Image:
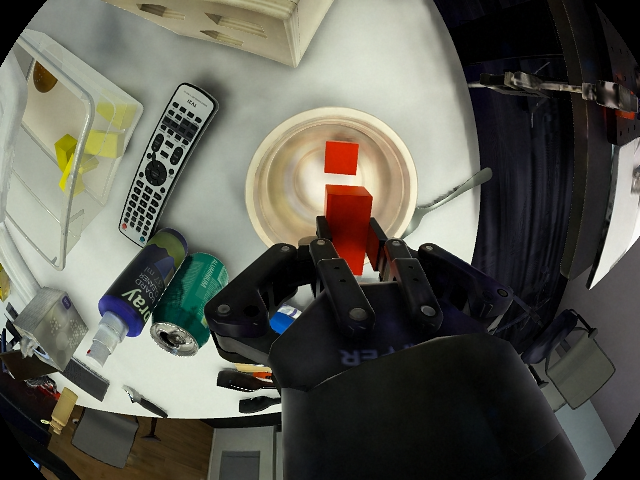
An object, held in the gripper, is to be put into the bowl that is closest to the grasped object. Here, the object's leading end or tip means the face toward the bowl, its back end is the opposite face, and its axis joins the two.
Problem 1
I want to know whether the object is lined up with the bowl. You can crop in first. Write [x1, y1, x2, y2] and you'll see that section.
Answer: [170, 60, 460, 350]
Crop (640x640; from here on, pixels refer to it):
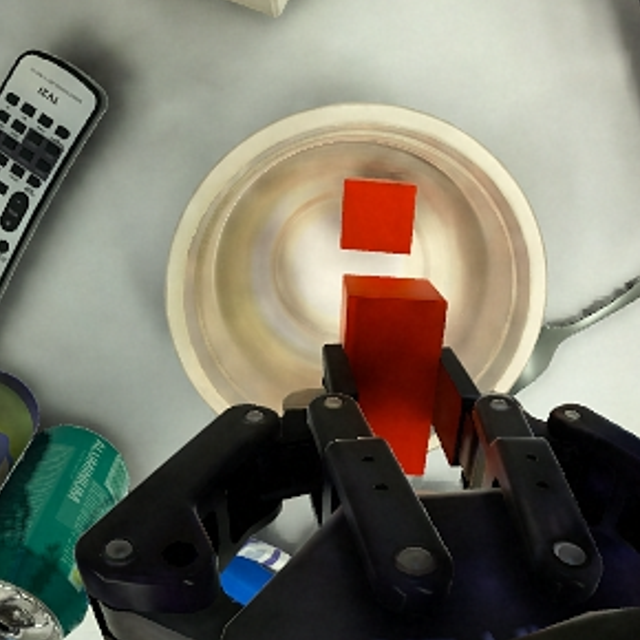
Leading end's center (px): [379, 358]
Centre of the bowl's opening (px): [362, 305]
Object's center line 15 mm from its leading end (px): [384, 375]
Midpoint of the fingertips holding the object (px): [384, 371]
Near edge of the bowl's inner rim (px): [301, 133]
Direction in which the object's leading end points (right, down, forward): [-0.03, -0.42, 0.91]
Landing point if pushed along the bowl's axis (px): [369, 329]
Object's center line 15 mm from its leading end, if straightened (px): [385, 378]

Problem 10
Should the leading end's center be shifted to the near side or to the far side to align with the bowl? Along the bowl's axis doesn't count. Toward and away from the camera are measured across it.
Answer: Near side

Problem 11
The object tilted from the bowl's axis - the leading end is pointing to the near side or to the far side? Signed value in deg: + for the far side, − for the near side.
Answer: 4.5

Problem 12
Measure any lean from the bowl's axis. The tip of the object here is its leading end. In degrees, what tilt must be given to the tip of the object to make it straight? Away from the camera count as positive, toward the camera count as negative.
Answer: -4.5°

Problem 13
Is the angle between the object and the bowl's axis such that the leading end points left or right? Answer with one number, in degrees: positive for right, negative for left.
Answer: 0.5

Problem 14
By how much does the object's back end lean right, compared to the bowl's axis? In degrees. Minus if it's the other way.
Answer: -0.5
